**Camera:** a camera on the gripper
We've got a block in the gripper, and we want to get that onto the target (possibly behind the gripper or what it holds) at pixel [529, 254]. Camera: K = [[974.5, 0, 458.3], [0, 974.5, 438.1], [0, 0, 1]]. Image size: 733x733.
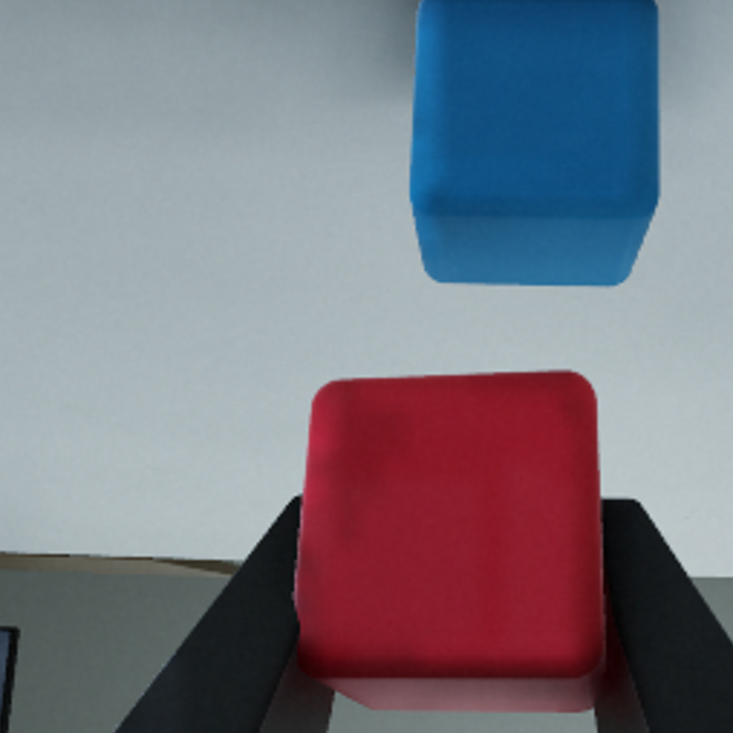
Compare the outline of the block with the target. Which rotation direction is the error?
Counterclockwise
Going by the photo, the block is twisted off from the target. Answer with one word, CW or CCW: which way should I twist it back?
CW
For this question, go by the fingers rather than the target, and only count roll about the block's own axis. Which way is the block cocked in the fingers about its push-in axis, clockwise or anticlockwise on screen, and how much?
anticlockwise, 7°
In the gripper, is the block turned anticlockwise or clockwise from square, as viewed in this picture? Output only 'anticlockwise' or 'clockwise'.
anticlockwise
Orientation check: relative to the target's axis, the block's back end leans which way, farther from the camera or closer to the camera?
closer
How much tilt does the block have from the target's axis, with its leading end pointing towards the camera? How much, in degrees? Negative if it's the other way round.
-12
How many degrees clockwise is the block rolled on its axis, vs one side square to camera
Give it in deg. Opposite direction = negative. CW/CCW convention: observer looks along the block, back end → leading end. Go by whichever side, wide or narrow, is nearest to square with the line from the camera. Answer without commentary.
-8
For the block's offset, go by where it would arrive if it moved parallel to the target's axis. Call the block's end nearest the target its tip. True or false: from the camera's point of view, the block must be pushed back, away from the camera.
True
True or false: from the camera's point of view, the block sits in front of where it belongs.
True
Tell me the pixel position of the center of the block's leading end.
(468, 423)
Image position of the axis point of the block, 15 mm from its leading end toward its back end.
(464, 573)
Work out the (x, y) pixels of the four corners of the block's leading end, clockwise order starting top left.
(310, 370), (591, 358), (596, 466), (375, 472)
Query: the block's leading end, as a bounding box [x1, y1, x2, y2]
[310, 358, 596, 472]
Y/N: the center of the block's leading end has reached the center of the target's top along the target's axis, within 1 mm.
no
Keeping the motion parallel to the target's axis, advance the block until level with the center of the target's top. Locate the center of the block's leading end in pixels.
(475, 203)
